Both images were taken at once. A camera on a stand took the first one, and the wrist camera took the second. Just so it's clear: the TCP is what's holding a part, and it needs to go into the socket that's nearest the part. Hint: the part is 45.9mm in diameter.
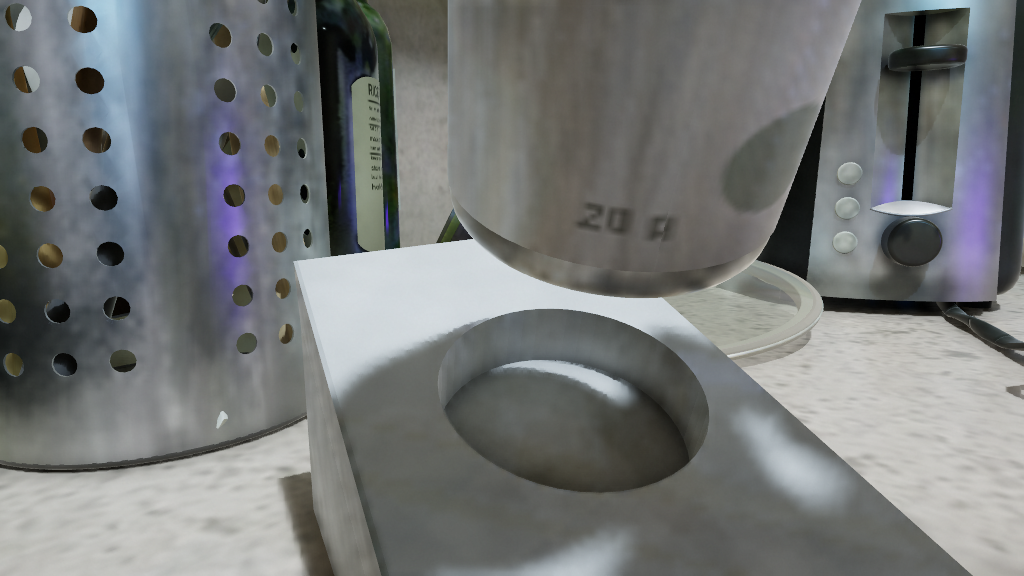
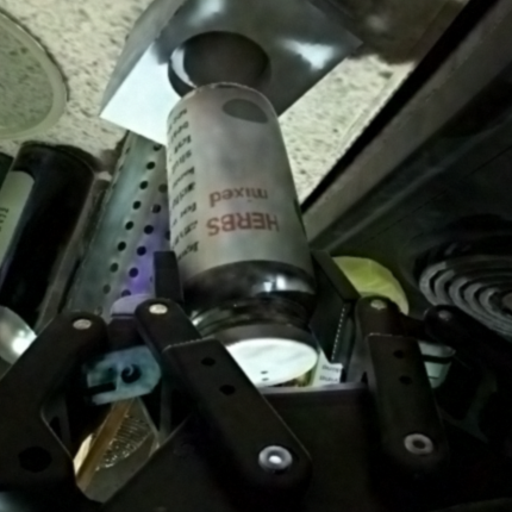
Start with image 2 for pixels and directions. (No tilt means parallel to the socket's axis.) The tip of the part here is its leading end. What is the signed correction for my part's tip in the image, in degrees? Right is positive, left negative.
5°
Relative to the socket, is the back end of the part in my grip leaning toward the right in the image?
Yes
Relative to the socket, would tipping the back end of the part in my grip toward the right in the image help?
No
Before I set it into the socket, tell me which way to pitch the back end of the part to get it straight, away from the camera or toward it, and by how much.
Away from the camera by 2°
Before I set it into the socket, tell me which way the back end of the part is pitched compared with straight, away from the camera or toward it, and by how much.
Toward the camera by 2°
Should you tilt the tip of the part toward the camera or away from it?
toward
